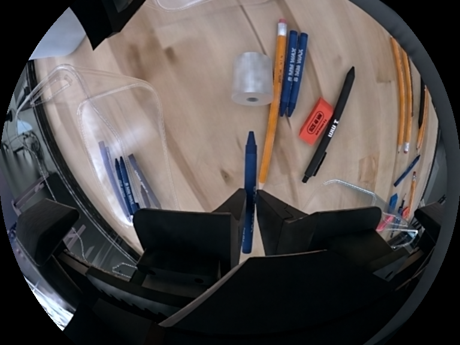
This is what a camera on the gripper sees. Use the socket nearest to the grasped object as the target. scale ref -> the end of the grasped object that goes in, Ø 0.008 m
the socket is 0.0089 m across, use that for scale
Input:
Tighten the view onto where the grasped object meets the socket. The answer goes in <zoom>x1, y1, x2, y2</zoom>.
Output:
<zoom>190, 60, 300, 170</zoom>
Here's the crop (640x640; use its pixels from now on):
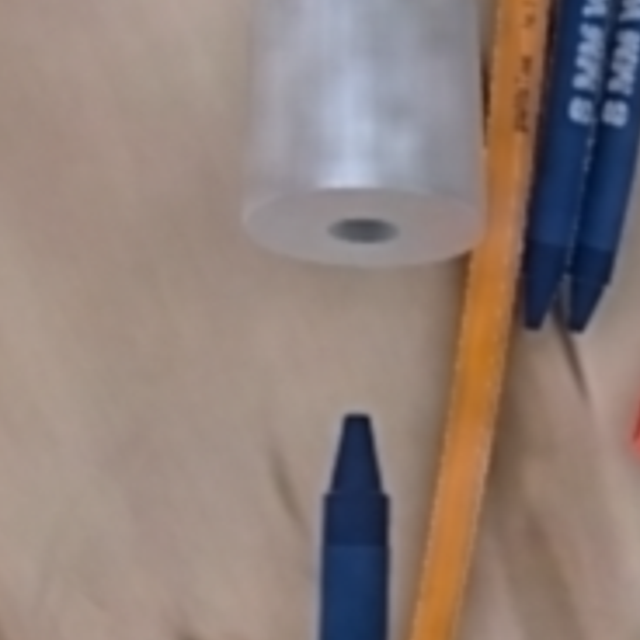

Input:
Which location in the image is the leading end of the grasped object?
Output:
[357, 413]

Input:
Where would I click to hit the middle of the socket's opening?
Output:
[364, 231]

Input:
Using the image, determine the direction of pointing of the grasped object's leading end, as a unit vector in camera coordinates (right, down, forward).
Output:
[0.01, -0.99, -0.12]

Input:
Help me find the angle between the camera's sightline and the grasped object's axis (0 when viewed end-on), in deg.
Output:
82

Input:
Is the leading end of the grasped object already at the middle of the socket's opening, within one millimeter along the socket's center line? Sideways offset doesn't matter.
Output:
no

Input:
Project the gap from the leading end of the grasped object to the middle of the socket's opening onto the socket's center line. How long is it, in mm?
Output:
22.7 mm

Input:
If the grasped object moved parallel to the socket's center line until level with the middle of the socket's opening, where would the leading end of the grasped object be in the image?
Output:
[359, 225]

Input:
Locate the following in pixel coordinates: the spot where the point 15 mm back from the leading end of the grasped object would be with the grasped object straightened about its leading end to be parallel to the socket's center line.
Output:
[353, 545]

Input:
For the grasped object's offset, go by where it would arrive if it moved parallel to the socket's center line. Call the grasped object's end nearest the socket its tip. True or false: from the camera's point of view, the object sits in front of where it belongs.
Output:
True

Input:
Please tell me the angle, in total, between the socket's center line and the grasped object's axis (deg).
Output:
1
